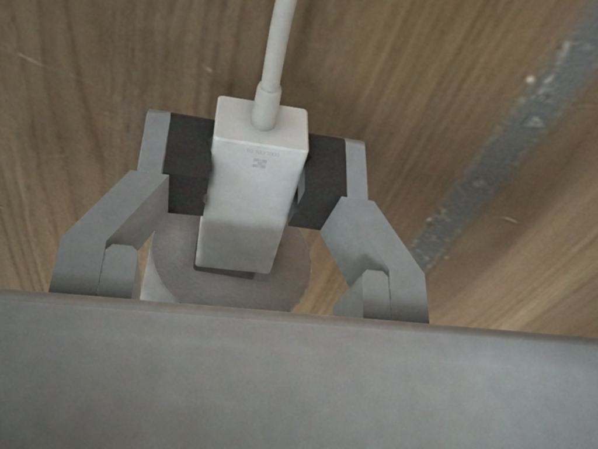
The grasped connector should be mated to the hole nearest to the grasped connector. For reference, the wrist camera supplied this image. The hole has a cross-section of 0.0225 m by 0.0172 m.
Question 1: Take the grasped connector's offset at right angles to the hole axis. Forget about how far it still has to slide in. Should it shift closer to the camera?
No
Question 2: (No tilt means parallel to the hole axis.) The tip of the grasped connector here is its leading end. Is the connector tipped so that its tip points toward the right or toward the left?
Its tip points toward the right.
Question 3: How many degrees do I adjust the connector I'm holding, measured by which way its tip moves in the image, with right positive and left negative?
-6°
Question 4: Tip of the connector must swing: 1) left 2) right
1
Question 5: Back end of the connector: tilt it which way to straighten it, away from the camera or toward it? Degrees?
Away from the camera, 2°
